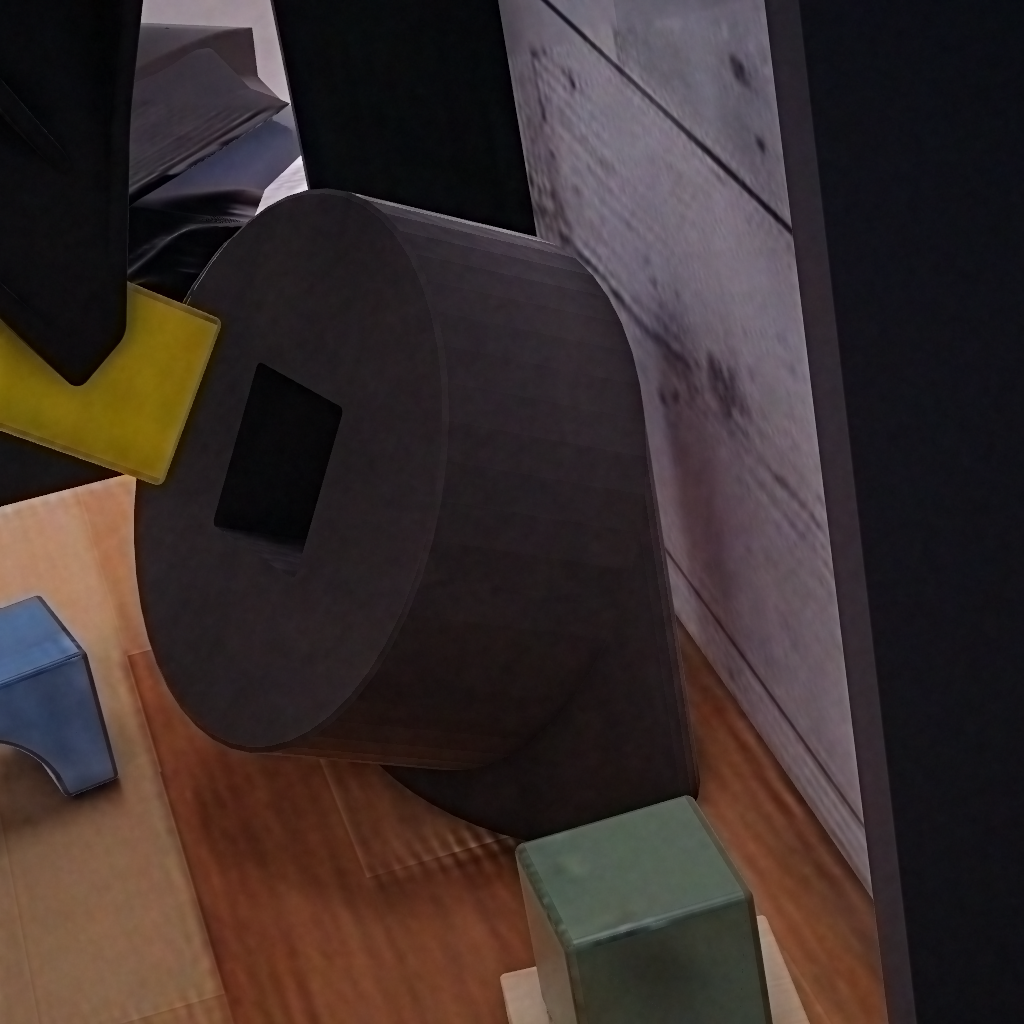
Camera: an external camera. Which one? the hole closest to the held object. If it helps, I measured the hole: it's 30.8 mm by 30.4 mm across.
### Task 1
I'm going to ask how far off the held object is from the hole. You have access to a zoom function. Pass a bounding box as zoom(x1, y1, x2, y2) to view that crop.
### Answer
zoom(0, 60, 620, 680)
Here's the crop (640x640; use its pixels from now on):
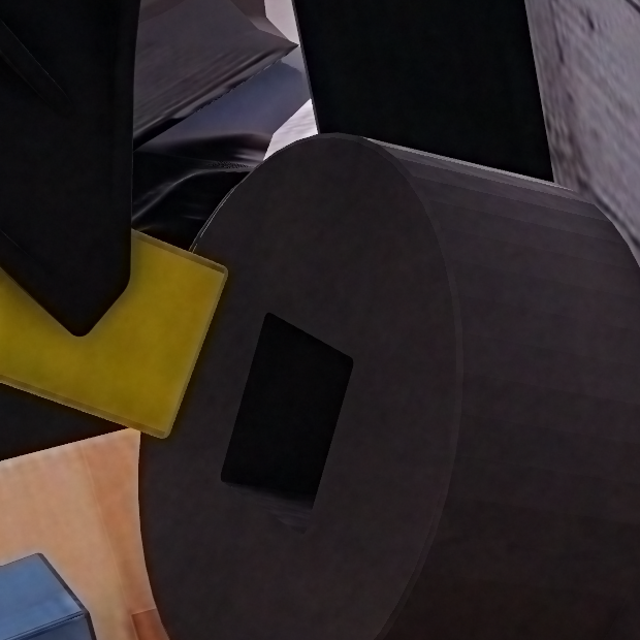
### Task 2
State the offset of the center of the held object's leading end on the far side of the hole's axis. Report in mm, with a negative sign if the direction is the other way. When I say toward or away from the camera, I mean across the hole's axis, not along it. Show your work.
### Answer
Leading end at (156, 339), hole at (285, 421)
Gap along the axis ≈ 24.7 mm
Pushed straight in, it lands at (283, 362)
Its miss has a component of 11.6 px away from the camera
Scale that way ≈ 3.15 px/mm
Offset = 11.6 / 3.15 = 3.7 mm
=> 3.7
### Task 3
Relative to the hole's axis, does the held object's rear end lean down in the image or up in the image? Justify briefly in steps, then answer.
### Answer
Leading end at (156, 339)
20 mm back along its center line: (55, 301)
If it were straight, that would be at (48, 320)
The difference has a component of 19.5 px up in the image
At about 6.27 px/mm, that's 19.5 / 6.27 = 3.1 mm
Its rear end leans asin(3.1 / 20) = 9° that way, so its leading end points down in the image
=> up
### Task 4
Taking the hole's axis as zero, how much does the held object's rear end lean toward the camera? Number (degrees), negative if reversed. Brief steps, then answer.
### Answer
Leading end at (156, 339)
20 mm back along its center line: (55, 301)
If it were straight, that would be at (48, 320)
The difference has a component of 2.6 px toward the camera
At about 2.91 px/mm, that's 2.6 / 2.91 = 0.9 mm
Its rear end leans asin(0.9 / 20) = 3° that way, so its leading end points away from the camera
=> 3
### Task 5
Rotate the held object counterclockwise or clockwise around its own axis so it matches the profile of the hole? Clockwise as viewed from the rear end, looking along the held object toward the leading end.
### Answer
clockwise
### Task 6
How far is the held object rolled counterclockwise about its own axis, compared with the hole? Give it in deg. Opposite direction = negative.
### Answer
6
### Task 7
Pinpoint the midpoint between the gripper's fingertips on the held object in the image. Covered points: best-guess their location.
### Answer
(60, 278)
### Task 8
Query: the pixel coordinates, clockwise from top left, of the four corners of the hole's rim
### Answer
(266, 310), (355, 359), (304, 536), (219, 479)
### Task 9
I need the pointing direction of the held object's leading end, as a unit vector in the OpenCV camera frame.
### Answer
[0.72, 0.27, 0.63]
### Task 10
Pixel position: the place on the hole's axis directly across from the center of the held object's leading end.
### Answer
(157, 400)
